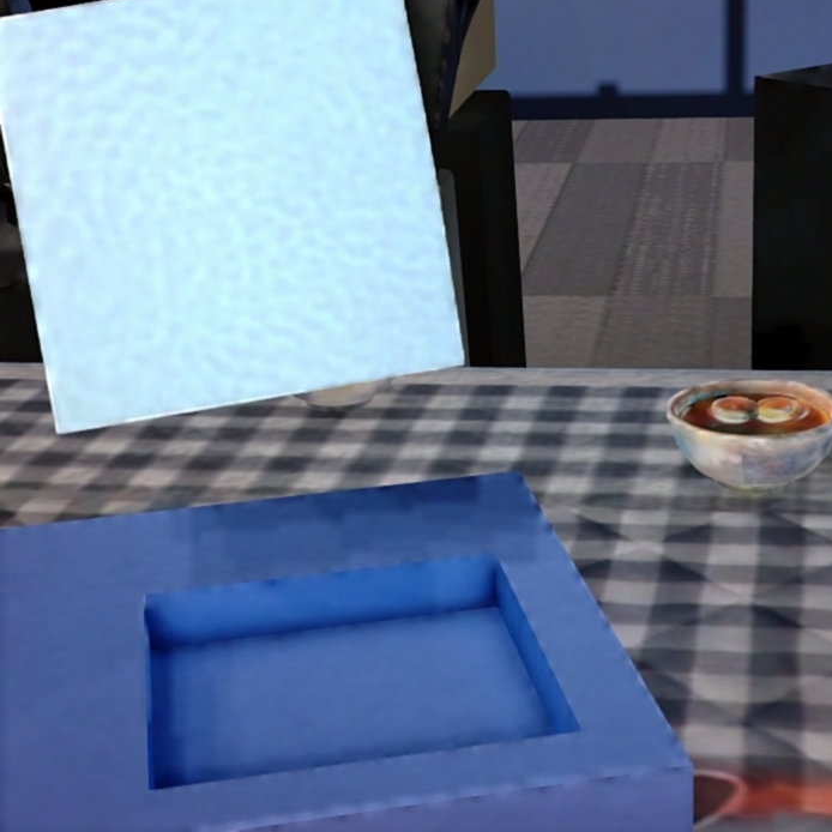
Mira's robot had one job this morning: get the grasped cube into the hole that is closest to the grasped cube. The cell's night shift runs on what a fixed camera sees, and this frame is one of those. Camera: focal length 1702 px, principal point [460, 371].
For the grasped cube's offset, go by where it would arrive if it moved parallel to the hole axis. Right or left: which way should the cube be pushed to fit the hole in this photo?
It should be pushed to the right.
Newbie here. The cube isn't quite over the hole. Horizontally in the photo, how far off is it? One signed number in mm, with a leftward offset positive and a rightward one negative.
+8 mm
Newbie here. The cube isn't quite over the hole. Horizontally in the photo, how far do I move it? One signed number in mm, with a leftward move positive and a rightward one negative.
-8 mm
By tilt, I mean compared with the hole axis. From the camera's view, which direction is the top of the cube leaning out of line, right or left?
Left
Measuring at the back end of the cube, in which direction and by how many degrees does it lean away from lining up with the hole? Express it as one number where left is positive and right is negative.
+5°
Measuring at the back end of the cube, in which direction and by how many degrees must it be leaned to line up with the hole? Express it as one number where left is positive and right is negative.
-5°
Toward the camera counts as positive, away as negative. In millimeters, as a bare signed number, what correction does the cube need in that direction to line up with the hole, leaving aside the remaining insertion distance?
13
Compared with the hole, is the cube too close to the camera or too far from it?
Too far
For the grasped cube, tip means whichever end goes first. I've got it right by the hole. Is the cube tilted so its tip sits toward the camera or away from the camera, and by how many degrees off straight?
Tip toward the camera, 15°
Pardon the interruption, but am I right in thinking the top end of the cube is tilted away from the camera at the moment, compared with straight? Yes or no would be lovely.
Yes
